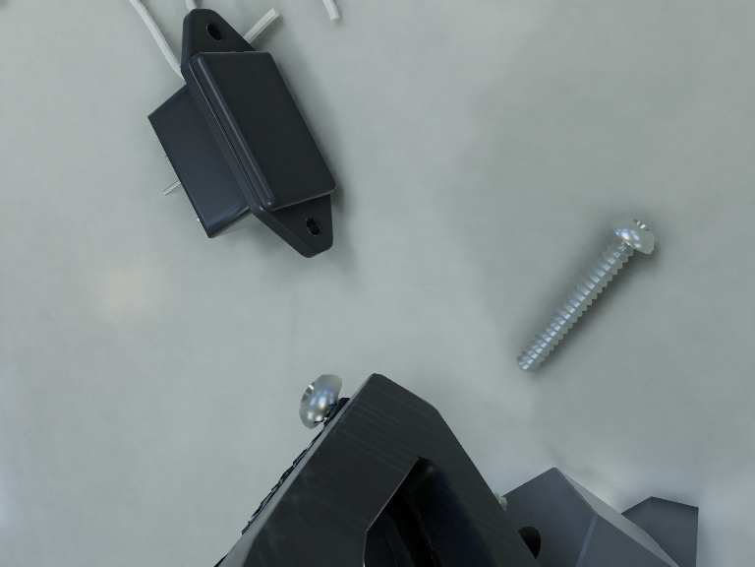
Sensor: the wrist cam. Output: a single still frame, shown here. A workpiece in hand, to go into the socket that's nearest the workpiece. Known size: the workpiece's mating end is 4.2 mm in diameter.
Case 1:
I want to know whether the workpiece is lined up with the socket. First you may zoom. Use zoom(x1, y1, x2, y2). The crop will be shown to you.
zoom(440, 397, 610, 567)
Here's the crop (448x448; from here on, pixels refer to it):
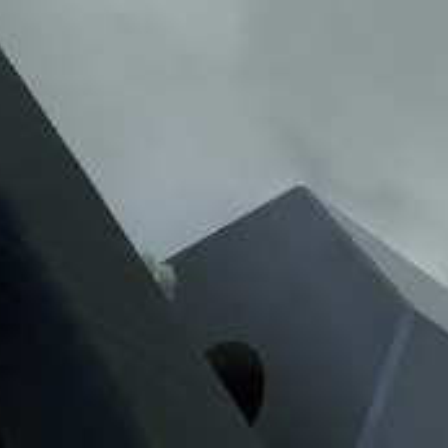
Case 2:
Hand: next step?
Tilt the workpiece's tail end 5° closer to the camera, pivoting on its leading end. Shift the workpiece 0.0028 m down in the image and 0.0035 m farther from the camera. Then slide it straight in.
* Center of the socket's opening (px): [214, 403]
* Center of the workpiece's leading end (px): [164, 307]
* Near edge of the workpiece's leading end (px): [181, 318]
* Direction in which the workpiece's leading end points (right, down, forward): [0.80, 0.54, 0.24]
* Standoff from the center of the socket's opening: 0.0086 m
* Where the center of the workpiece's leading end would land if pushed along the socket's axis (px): [274, 381]
